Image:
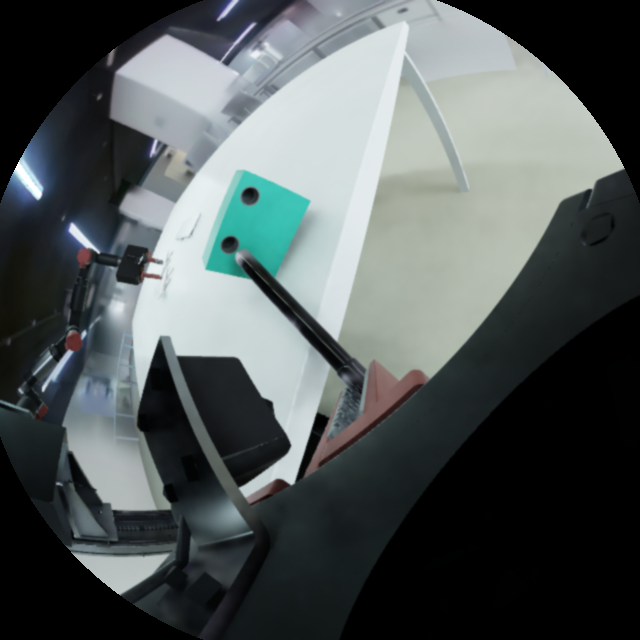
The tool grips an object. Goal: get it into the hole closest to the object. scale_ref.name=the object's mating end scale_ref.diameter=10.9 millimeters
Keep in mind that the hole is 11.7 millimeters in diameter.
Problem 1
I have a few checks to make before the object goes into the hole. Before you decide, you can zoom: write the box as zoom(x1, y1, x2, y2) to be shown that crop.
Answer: zoom(190, 190, 290, 290)
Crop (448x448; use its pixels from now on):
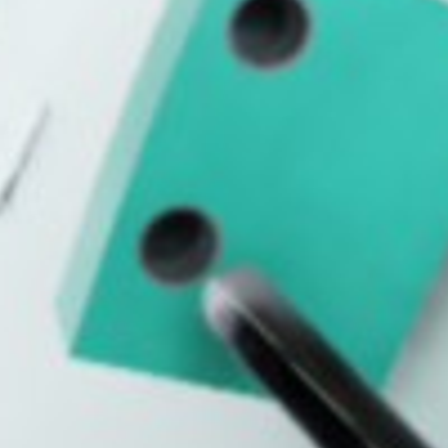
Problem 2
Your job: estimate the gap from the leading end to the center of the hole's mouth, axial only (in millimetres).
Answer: 10.6 mm
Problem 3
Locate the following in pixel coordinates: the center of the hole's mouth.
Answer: (179, 246)
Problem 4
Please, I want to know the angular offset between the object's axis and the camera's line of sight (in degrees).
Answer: 48.1 degrees
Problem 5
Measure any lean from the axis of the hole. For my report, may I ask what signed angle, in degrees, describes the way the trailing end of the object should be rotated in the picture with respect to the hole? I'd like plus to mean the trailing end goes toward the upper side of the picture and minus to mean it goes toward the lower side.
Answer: +19.5°
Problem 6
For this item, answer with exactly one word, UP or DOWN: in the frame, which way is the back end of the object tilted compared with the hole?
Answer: DOWN
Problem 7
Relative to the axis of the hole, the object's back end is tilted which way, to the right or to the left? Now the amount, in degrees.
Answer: Right, 13.5 degrees
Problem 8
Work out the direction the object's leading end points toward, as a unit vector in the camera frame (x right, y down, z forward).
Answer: [-0.67, -0.68, 0.29]
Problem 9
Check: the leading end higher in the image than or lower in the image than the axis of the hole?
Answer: Lower
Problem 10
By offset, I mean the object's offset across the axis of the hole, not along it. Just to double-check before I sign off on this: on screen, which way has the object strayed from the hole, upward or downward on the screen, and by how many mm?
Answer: Downward, 4.9 mm
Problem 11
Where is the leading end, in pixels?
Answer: (226, 289)
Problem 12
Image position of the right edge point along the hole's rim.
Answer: (215, 236)
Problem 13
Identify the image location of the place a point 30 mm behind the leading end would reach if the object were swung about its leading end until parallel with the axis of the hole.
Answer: (285, 369)
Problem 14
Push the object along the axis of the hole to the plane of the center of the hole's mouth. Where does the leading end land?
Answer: (210, 268)
